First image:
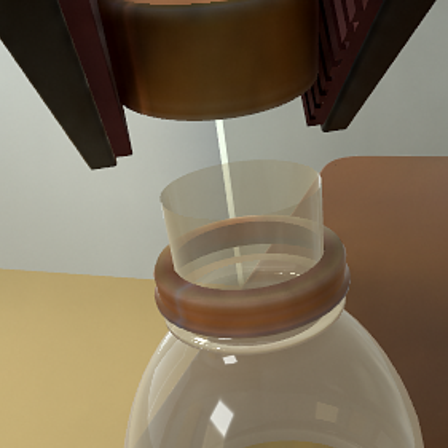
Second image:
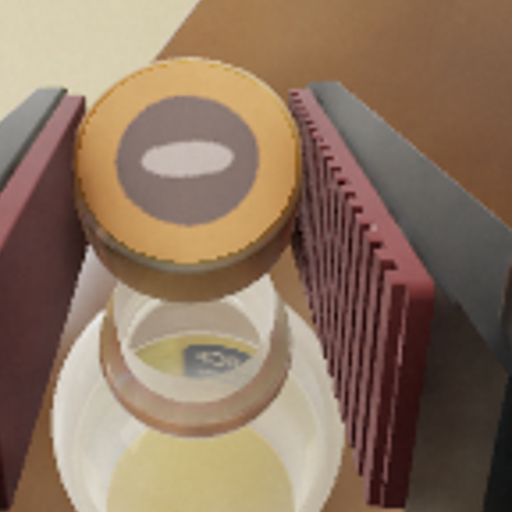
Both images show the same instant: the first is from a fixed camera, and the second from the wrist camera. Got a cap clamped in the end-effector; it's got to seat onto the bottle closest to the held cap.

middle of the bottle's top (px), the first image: x=248, y=251
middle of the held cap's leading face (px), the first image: x=215, y=77
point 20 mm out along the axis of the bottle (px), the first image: x=234, y=129
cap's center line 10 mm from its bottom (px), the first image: x=207, y=3
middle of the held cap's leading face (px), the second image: x=188, y=200
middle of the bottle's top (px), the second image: x=195, y=330
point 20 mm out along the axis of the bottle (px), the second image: x=193, y=277
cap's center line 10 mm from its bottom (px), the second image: x=187, y=171
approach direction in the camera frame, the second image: [0.03, 0.44, 0.90]
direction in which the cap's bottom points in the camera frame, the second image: [0.03, 0.28, 0.96]
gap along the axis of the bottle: 25.6 mm
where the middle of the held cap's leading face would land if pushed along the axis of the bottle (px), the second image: x=191, y=279
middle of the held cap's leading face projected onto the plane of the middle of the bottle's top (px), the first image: x=235, y=230

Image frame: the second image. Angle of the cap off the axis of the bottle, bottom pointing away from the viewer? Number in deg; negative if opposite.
9.5

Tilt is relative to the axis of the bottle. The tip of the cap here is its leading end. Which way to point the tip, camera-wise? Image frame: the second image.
Toward the camera.

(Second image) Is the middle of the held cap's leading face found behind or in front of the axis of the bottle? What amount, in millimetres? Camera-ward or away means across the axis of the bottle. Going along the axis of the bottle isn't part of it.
10.1 mm behind

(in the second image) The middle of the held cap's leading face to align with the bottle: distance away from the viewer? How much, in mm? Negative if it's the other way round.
-10.1

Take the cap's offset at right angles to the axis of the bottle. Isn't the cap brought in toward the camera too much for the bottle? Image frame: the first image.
No

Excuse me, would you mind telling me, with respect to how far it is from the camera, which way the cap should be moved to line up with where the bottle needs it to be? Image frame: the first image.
Nearer the camera
